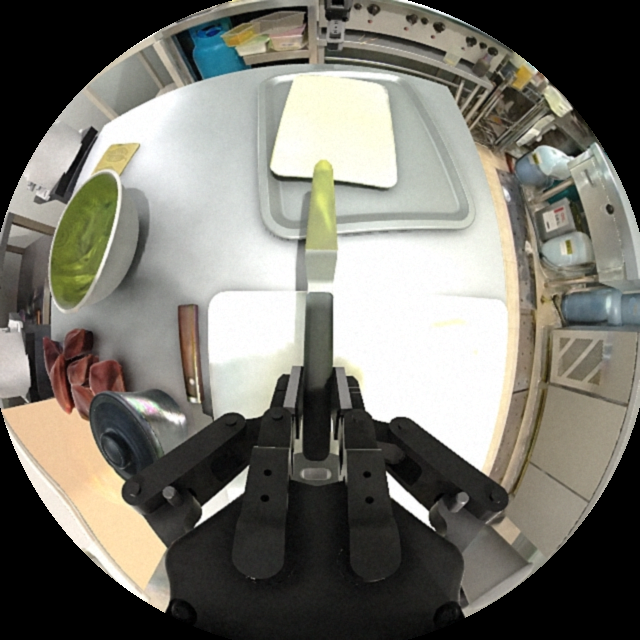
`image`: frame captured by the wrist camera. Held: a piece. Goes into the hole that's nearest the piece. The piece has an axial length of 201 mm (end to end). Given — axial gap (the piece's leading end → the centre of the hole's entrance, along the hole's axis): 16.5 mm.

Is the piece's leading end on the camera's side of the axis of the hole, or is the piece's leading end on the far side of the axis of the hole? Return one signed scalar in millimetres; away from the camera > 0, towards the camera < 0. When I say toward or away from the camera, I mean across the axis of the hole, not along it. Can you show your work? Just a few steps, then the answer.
Leading end at (315, 458), hole at (315, 473)
Gap along the axis ≈ 16.5 mm
Pushed straight in, it lands at (315, 477)
Its miss has a component of 3.7 px towards the camera
Scale that way ≈ 0.88 px/mm
Offset = 3.7 / 0.88 = 4.2 mm
Answer: -4.2

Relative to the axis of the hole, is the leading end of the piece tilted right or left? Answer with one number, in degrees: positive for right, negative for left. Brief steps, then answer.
Leading end at (315, 458)
50 mm back along its center line: (317, 386)
If it were straight, that would be at (317, 386)
The difference has a component of 0.1 px right
At about 1.77 px/mm, that's 0.1 / 1.77 = 0.1 mm
Its rear end leans asin(0.1 / 50) = 0° that way
Answer: 0

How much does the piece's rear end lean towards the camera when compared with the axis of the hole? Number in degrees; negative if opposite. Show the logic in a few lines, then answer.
Leading end at (315, 458)
50 mm back along its center line: (317, 386)
If it were straight, that would be at (317, 386)
The difference has a component of 0.1 px towards the camera
At about 0.5 px/mm, that's 0.1 / 0.5 = 0.2 mm
Its rear end leans asin(0.2 / 50) = 0° that way
Answer: 0

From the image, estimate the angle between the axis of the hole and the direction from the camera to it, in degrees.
51°

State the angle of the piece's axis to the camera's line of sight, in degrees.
55°

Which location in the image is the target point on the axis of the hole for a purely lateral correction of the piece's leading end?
(315, 455)
